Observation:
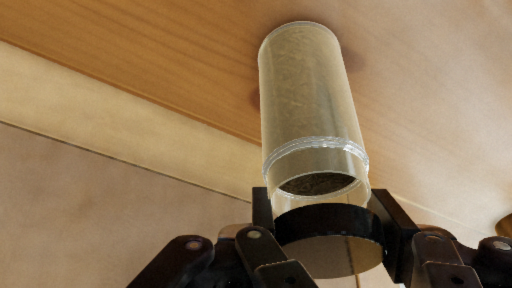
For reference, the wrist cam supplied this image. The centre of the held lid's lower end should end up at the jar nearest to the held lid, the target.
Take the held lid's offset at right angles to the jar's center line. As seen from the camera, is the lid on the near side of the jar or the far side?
far
